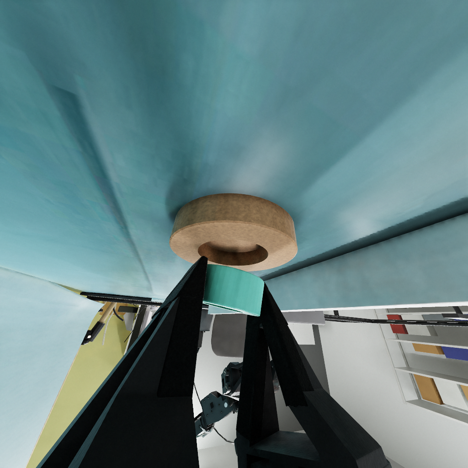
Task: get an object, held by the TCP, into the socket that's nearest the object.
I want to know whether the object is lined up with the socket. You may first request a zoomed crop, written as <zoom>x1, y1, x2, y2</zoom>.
<zoom>170, 180, 320, 330</zoom>
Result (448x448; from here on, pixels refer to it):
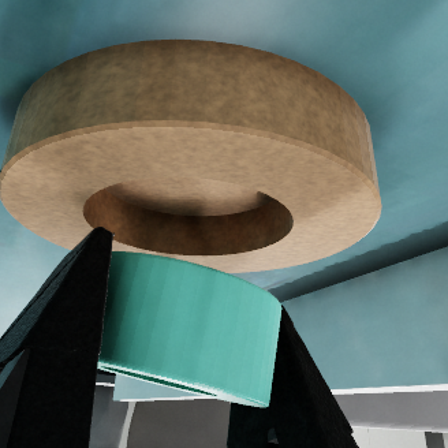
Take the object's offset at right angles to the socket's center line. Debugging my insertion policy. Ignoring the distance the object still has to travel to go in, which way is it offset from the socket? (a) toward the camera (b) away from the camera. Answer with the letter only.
b
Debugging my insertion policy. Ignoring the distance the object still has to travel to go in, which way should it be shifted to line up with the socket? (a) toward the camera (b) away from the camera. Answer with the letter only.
a
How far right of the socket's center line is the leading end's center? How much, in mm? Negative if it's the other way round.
-0.5
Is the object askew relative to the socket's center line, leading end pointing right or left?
Right
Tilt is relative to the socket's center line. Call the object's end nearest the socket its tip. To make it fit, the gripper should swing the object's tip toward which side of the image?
Left
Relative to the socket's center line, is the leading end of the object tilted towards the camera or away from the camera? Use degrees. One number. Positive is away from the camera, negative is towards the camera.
-1
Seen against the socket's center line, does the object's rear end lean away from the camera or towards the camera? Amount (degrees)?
Away, 1 degree
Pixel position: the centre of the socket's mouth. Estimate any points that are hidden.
(187, 223)
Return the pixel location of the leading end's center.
(181, 286)
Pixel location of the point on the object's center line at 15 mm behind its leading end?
(164, 360)
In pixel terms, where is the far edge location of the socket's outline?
(185, 255)
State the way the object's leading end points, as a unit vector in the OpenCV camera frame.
[0.22, -0.86, 0.45]
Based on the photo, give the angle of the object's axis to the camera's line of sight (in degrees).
78 degrees
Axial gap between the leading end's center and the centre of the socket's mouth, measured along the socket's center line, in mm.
13.4 mm
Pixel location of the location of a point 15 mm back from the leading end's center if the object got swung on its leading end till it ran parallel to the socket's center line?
(176, 361)
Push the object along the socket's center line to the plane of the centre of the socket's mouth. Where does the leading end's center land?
(185, 227)
